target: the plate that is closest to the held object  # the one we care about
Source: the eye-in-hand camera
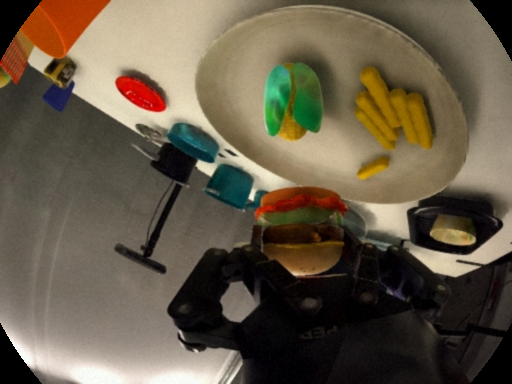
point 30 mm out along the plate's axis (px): [310, 177]

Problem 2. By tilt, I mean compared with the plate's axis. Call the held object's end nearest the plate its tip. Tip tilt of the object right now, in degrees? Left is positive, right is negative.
+22.1°

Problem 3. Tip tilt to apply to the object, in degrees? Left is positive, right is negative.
-22.1°
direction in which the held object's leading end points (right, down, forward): [0.03, -0.95, 0.31]

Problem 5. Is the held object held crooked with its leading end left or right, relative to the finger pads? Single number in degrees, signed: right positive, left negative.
-0.4

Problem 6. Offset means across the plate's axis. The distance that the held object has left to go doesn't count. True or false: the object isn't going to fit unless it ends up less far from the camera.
True
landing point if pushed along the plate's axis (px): [316, 152]
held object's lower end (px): [299, 199]
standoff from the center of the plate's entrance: 48.1 mm
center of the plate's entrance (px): [320, 148]

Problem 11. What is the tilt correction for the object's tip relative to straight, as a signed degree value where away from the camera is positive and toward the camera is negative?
-2.9°

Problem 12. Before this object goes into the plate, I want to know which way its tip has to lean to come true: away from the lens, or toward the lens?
Toward the lens
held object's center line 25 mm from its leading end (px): [300, 227]
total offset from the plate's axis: 10.8 mm
